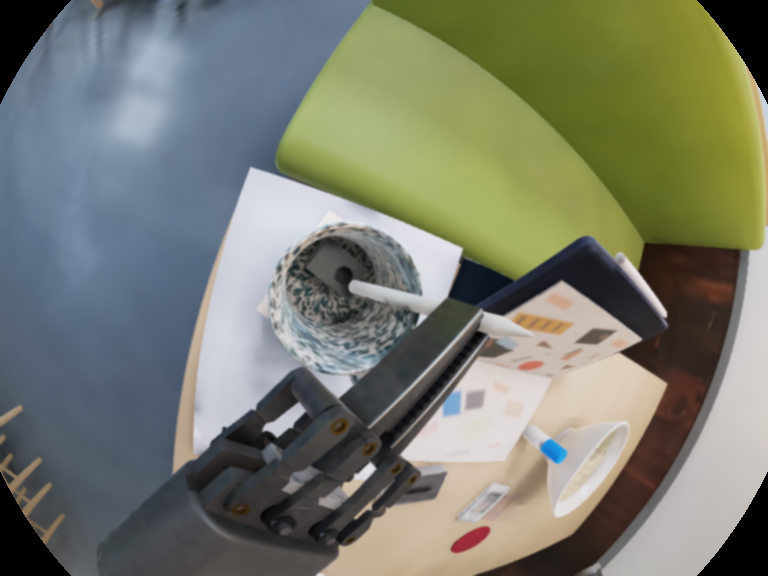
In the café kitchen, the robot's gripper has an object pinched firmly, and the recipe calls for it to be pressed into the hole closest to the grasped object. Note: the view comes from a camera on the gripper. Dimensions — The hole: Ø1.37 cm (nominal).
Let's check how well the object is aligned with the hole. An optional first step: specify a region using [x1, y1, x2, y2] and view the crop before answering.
[310, 230, 410, 330]
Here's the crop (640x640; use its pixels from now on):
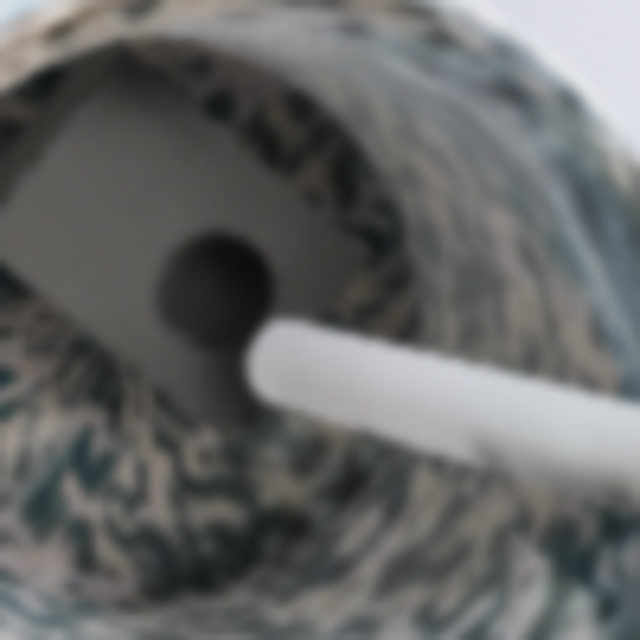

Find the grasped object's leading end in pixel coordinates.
[272, 358]

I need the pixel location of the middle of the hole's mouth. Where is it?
[215, 292]

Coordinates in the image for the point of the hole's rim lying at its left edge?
[155, 295]

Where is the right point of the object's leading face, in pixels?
[303, 353]

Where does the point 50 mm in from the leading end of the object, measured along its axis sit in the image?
[582, 444]

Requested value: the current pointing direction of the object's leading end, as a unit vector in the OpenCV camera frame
[-0.64, -0.16, 0.75]

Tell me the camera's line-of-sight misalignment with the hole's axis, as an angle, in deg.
13 deg

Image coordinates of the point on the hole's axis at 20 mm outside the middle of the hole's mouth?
[248, 320]

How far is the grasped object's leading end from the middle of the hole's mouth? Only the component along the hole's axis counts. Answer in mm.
Can't tell exactly from nearly end-on: roughly 0 to 10 mm. A side view would help.

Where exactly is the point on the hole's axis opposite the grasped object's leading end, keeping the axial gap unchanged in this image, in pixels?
[226, 301]

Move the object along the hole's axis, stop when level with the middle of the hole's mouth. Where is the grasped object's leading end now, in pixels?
[260, 347]

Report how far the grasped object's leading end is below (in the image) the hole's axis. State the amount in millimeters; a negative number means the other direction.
6.6

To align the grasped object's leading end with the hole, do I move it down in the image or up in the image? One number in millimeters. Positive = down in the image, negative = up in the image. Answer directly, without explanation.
-6.6

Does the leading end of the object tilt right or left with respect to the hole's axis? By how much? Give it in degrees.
left, 22 deg

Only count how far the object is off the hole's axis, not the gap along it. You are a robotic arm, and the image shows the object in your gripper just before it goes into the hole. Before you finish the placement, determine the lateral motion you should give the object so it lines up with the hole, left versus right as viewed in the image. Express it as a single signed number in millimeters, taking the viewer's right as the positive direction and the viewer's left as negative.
-5.0 mm

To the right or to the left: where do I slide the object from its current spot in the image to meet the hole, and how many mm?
To the left, 5.0 mm
